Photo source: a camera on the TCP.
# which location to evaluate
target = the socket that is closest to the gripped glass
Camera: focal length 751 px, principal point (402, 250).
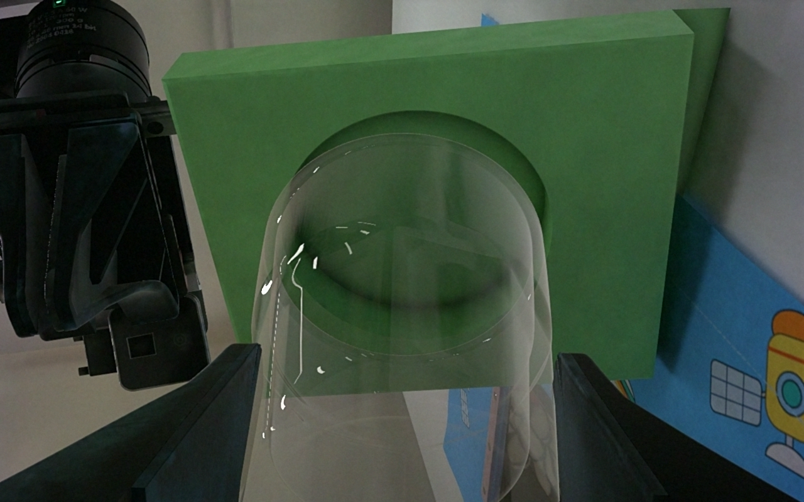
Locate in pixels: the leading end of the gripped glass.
(403, 257)
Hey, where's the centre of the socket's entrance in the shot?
(416, 236)
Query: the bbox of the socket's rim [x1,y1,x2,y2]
[281, 111, 552, 339]
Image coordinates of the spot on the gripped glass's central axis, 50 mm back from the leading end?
(400, 371)
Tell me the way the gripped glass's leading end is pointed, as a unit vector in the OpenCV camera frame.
[0.02, -0.56, 0.83]
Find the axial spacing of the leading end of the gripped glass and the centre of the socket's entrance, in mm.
11.2 mm
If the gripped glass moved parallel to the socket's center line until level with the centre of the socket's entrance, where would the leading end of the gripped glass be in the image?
(404, 237)
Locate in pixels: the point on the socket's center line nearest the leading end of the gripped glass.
(415, 256)
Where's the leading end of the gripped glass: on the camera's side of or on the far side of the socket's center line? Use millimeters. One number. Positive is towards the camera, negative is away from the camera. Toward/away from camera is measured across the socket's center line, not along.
-0.6
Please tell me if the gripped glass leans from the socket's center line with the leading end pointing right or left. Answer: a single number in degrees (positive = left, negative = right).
0
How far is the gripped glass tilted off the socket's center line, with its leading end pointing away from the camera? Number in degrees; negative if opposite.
0
